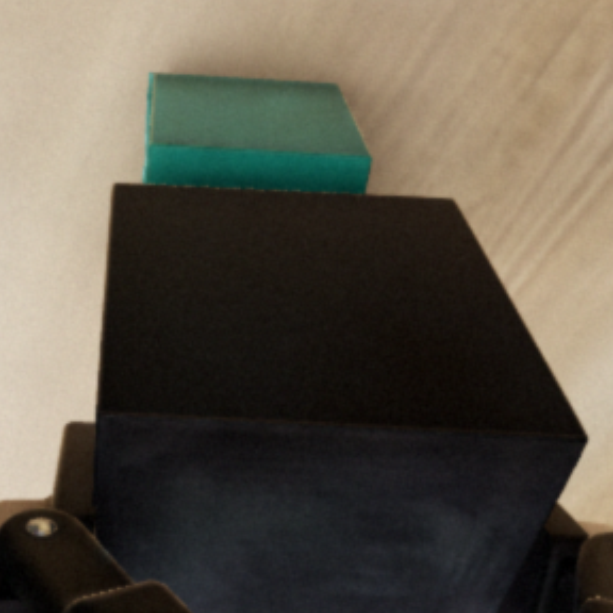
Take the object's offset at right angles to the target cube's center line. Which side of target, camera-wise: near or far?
Far.

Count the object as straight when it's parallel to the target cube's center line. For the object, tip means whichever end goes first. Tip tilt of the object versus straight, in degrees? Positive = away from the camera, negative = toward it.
-4°

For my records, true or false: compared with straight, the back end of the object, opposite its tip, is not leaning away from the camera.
False

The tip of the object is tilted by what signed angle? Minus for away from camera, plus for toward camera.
+4°
